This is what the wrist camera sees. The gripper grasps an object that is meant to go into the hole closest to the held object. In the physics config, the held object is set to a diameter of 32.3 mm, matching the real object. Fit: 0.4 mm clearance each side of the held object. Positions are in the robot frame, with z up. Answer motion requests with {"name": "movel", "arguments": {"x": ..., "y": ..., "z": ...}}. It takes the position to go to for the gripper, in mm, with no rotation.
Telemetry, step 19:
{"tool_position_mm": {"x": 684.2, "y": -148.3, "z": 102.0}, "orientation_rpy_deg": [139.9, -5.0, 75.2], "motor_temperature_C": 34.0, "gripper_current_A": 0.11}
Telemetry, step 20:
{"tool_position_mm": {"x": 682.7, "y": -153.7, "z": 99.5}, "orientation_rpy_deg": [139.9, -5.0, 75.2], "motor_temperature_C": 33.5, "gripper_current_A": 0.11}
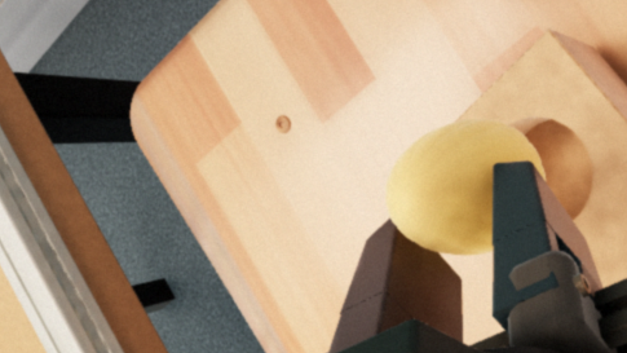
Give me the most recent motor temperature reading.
33.5 C
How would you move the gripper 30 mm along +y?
{"name": "movel", "arguments": {"x": 682.7, "y": -123.7, "z": 99.5}}
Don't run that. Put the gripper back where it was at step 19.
{"name": "movel", "arguments": {"x": 684.2, "y": -148.3, "z": 102.0}}
